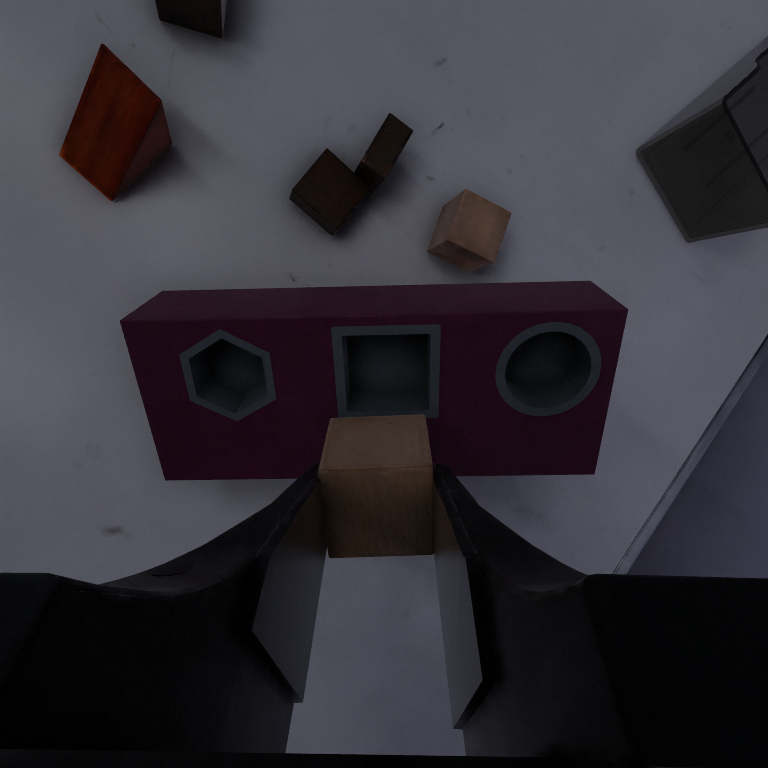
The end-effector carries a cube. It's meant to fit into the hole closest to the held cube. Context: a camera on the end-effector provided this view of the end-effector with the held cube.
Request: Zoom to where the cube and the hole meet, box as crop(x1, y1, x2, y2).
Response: crop(260, 260, 610, 610)
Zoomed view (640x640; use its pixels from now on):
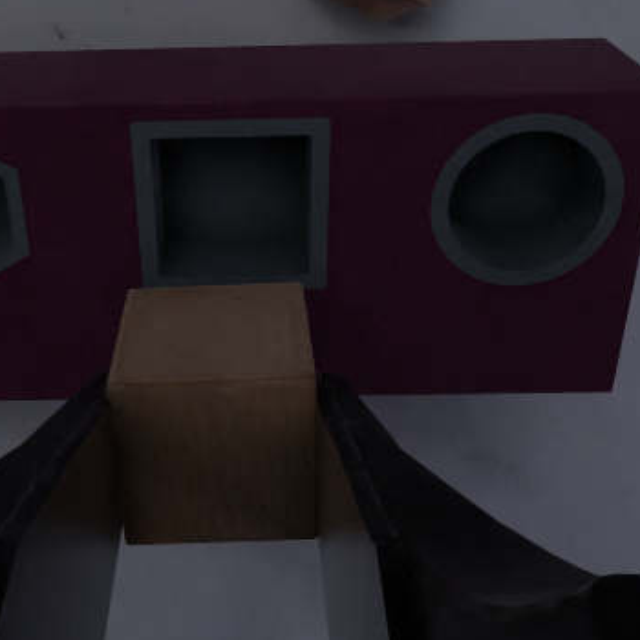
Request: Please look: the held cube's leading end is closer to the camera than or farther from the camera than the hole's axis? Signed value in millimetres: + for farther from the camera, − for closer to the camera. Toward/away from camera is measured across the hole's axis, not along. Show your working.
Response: Leading end at (219, 357), hole at (232, 209)
Gap along the axis ≈ 29.6 mm
Pushed straight in, it lands at (222, 274)
Its miss has a component of 65.9 px farther from the camera
Scale that way ≈ 4.31 px/mm
Offset = 65.9 / 4.31 = 15.3 mm
Answer: 15.3
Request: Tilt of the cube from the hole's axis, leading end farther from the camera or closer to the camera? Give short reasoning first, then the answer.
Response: Leading end at (219, 357)
30 mm back along its center line: (216, 466)
If it were straight, that would be at (215, 473)
The difference has a component of 7.1 px closer to the camera
At about 5.12 px/mm, that's 7.1 / 5.12 = 1.4 mm
Its back end leans asin(1.4 / 30) = 3° that way, so its leading end points farther from the camera
Answer: farther
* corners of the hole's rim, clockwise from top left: (149, 138), (311, 135), (309, 274), (159, 277)
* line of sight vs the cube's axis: 33 degrees
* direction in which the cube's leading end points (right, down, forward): [0.01, -0.41, 0.91]
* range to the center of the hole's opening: 18.2 cm
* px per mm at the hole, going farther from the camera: 4.5
